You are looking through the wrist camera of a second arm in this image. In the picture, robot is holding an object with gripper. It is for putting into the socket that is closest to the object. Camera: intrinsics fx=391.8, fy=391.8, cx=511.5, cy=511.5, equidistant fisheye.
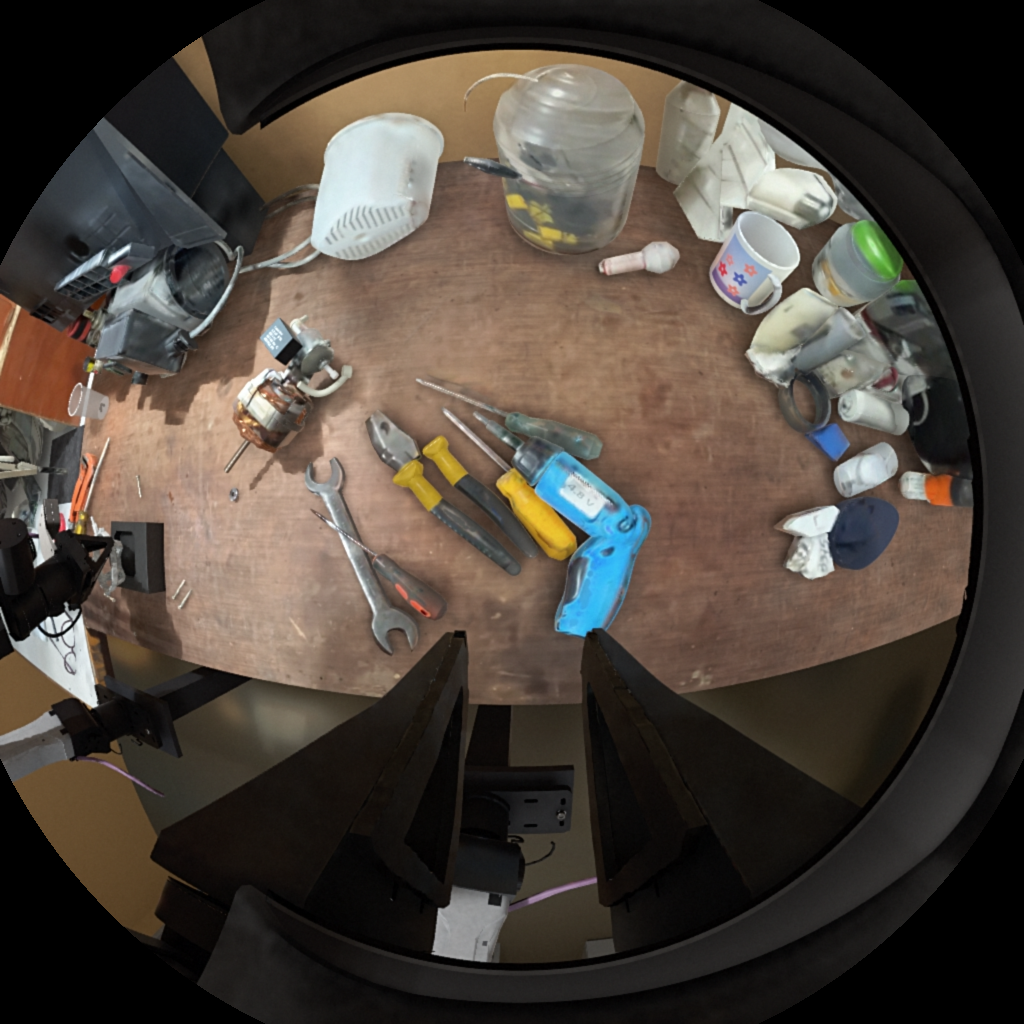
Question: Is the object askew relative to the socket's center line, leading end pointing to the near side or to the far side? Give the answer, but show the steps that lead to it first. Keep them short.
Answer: If it were straight, the object would be seen about 59° from end-on
It's seen about 67° from end-on
Its tail end leans 67 - 59 = 8° to the far side, so its leading end points to the near side
Final answer: Near side
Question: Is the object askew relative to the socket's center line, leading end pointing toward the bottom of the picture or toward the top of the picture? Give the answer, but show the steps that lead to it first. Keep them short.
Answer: Leading end at x=117, y=560
20 mm back along its center line: x=106, y=561
If it were straight, that would be at x=107, y=560
The difference has a component of 0.8 px toward the bottom of the picture
At about 0.69 px/mm, that's 0.8 / 0.69 = 1.2 mm
Its tail end leans asin(1.2 / 20) = 3° that way, so its leading end points toward the top of the picture
Final answer: Up
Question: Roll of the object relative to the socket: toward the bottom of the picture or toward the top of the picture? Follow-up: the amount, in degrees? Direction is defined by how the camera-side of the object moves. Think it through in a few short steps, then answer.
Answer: Across its leading end, its midline runs from x=115, y=540 to x=119, y=579
Matched to the socket, that would run from x=115, y=540 to x=119, y=579
So it's rolled about 0°
Final answer: 0°
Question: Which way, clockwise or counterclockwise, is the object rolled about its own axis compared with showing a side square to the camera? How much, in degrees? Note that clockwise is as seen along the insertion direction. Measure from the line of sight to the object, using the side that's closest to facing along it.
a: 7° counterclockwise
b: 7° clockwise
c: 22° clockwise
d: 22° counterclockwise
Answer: b
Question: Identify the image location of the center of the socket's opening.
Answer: x=124, y=554
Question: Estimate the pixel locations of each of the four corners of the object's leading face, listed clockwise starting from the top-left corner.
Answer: x=109, y=539, x=122, y=541, x=126, y=581, x=112, y=577
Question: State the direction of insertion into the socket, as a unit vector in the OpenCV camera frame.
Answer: [0.02, 0.04, 1.00]
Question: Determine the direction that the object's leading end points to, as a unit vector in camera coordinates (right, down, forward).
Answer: [0.15, -0.03, 0.99]
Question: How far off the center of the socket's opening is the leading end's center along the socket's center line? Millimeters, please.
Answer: 7.6 mm
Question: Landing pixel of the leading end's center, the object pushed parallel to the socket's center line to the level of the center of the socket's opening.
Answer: x=121, y=559
